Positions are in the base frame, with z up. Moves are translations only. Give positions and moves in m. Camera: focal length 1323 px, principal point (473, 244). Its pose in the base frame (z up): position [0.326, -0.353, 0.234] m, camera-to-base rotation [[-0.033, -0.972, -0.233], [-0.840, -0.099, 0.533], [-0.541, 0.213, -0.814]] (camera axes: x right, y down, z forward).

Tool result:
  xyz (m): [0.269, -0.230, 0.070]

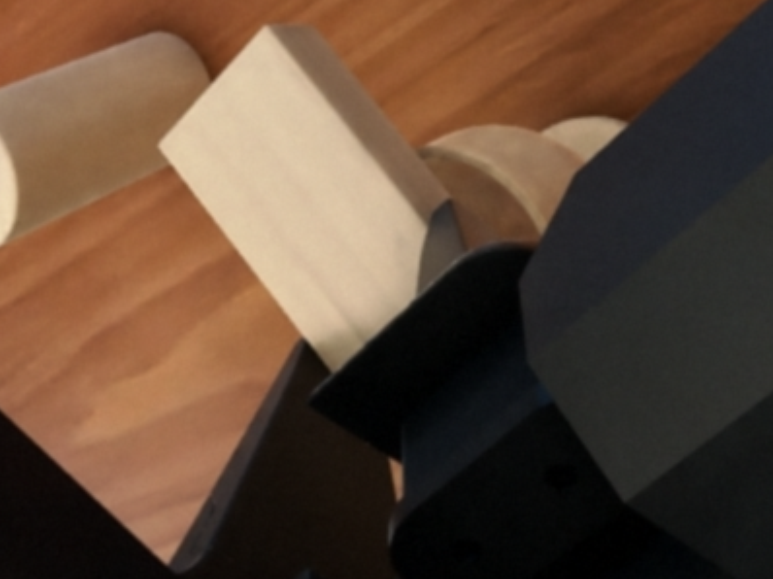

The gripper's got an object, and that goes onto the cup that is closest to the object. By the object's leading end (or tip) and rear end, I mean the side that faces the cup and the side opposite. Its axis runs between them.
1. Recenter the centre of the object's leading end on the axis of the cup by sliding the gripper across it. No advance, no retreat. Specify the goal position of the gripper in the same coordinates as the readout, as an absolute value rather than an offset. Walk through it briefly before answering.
Now at [0.269, -0.230, 0.070]
Move by [-0.001, 0.000, 0.000]
x: 0.269 - 0.001 = 0.268
y: -0.230 + 0.000 = -0.230
z: 0.070 + 0.000 = 0.070
Answer: [0.268, -0.230, 0.070]

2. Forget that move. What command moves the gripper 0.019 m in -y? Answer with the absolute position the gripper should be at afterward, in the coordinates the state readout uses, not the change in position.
[0.269, -0.249, 0.070]
